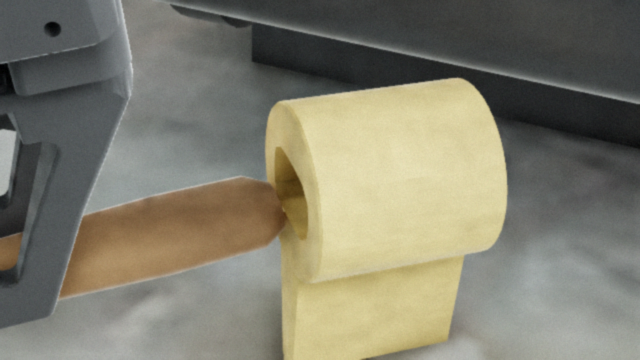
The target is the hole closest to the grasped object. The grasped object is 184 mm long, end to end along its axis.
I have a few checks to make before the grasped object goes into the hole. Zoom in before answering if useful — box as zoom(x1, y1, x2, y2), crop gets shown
zoom(30, 0, 390, 360)
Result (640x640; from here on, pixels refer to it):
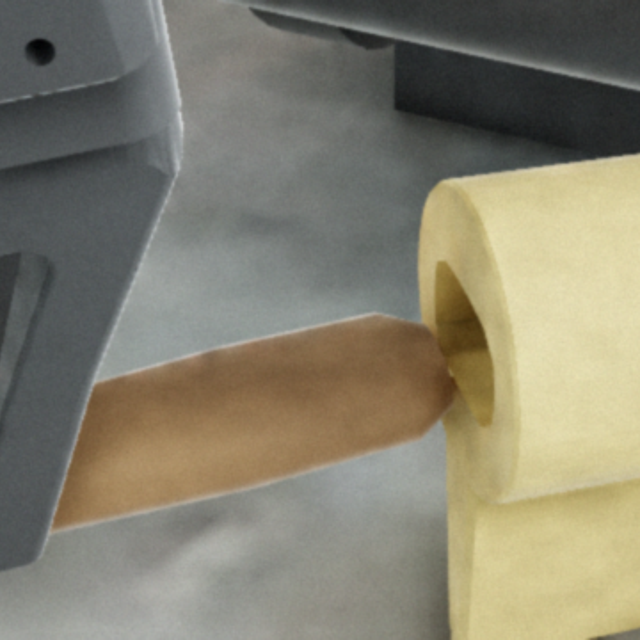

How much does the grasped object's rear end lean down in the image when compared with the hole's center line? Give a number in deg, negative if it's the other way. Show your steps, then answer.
Leading end at (438, 364)
30 mm back along its center line: (226, 418)
If it were straight, that would be at (223, 398)
The difference has a component of 19.6 px down in the image
At about 7.43 px/mm, that's 19.6 / 7.43 = 2.6 mm
Its rear end leans asin(2.6 / 30) = 5° that way, so its leading end points up in the image
Answer: 5

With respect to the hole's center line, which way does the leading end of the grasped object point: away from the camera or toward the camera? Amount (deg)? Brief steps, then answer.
If it were straight, the grasped object would be seen about 76° from end-on
It's seen about 80° from end-on
Its rear end leans 80 - 76 = 4° away from the camera, so its leading end points toward the camera
Answer: Toward, 4°

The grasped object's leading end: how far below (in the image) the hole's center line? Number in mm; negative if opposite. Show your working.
Leading end at (438, 364), hole at (463, 343)
Gap along the axis ≈ 0.8 mm
Pushed straight in, it lands at (443, 363)
Its miss has a component of 16.8 px down in the image
Scale that way ≈ 7.37 px/mm
Offset = 16.8 / 7.37 = 2.3 mm
Answer: 2.3

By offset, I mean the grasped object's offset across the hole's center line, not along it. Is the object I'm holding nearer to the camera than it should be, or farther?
It's farther than it should be.

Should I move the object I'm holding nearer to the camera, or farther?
I should move it nearer.
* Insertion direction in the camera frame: [0.95, -0.15, 0.28]
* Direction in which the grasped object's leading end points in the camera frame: [0.94, -0.24, 0.23]
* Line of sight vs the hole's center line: 75°
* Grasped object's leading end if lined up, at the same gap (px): (457, 343)
